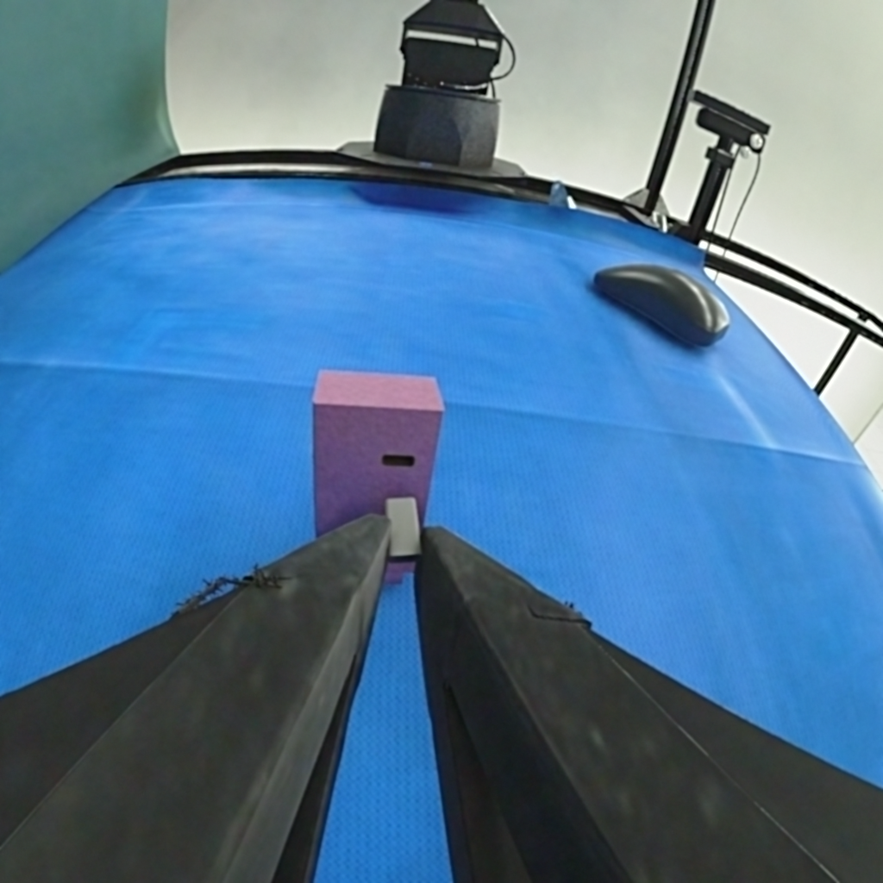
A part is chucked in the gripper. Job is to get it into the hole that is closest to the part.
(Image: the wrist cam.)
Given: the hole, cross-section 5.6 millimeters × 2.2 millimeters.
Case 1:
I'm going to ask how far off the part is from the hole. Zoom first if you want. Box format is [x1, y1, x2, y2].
[330, 410, 490, 570]
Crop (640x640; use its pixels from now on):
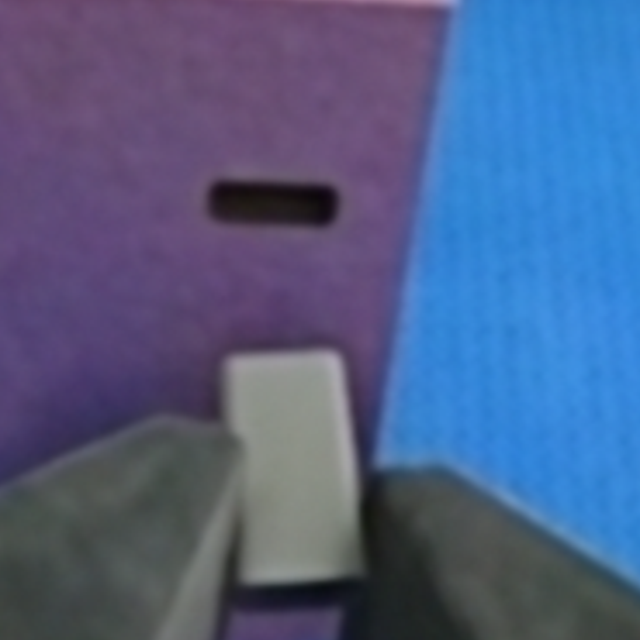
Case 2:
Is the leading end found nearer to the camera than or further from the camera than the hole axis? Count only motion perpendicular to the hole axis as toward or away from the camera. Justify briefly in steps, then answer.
Leading end at [279, 369], hole at [273, 204]
Gap along the axis ≈ 7.7 mm
Pushed straight in, it lands at [268, 259]
Its miss has a component of 54.5 px further from the camera
Scale that way ≈ 18.13 px/mm
Offset = 54.5 / 18.13 = 3.0 mm
Final answer: Further
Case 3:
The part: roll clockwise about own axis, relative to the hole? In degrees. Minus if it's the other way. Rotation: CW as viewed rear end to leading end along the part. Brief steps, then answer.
Across its leading end, its midline runs from [219, 372] to [339, 366]
Matched to the hole, that would run from [219, 367] to [339, 372]
So it's rolled about 7° anticlockwise
Final answer: -7
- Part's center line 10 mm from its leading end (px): [294, 536]
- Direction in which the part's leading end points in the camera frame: [-0.13, -0.52, 0.85]
